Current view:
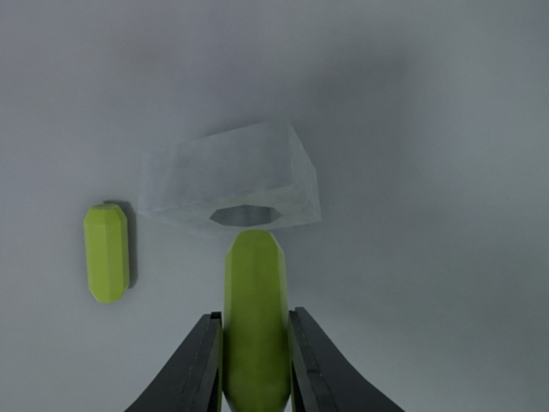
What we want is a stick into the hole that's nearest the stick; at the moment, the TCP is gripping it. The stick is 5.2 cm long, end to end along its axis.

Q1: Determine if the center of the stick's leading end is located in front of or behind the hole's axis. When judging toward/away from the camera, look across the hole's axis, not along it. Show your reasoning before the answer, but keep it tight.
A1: Leading end at [254, 236], hole at [246, 217]
Gap along the axis ≈ 5.7 mm
Pushed straight in, it lands at [253, 220]
Its miss has a component of 3.8 px away from the viewer
Scale that way ≈ 0.85 px/mm
Offset = 3.8 / 0.85 = 4.5 mm
So: Behind
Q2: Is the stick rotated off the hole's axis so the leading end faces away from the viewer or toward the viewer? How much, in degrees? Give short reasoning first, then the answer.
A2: If it were straight, the stick would be seen about 76° from end-on
It's seen about 66° from end-on
Its rear end leans 76 - 66 = 10° toward the viewer, so its leading end points away from the viewer
So: Away, 10°
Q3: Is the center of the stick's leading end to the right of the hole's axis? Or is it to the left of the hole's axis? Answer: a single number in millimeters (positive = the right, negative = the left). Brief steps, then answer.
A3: Leading end at [254, 236], hole at [246, 217]
Gap along the axis ≈ 5.7 mm
Pushed straight in, it lands at [253, 220]
Its miss has a component of 7.7 px to the right
Scale that way ≈ 2.88 px/mm
Offset = 7.7 / 2.88 = 2.7 mm
So: +2.7
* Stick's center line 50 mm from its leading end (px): [258, 406]
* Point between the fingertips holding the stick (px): [254, 327]
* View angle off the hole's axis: 73°
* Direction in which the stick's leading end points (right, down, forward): [-0.05, -0.87, 0.49]
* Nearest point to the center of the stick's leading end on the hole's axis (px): [246, 233]
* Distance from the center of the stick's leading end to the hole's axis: 5.2 mm
